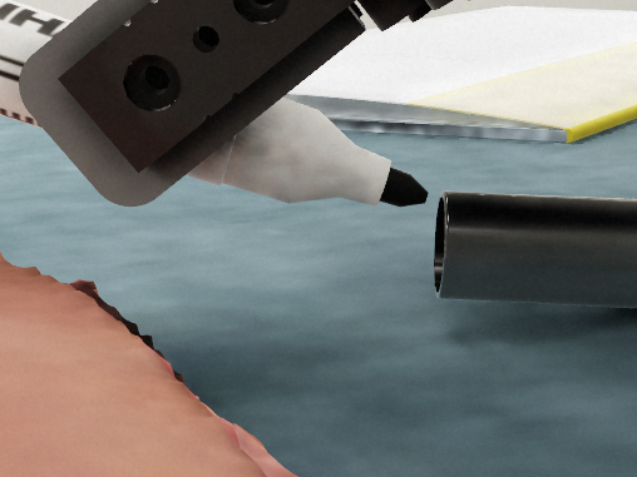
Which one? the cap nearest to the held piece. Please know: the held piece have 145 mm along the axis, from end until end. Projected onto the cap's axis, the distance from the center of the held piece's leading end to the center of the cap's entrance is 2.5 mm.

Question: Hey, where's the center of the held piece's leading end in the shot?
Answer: x=426, y=197
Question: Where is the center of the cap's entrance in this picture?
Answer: x=439, y=244
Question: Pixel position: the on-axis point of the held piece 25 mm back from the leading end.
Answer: x=244, y=137
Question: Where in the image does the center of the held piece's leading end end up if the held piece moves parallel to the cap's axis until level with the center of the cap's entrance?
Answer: x=445, y=198
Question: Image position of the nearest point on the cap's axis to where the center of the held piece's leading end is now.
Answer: x=421, y=243
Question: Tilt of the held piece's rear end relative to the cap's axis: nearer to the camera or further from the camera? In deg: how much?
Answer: nearer, 2 degrees
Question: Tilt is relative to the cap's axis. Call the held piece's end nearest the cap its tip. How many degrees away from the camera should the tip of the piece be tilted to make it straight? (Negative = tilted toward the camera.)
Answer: -2°
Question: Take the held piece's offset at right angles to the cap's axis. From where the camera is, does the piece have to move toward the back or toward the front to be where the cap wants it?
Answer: back
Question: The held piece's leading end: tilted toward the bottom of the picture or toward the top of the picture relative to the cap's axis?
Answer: down
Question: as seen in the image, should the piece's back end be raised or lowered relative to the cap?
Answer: it should be lowered.
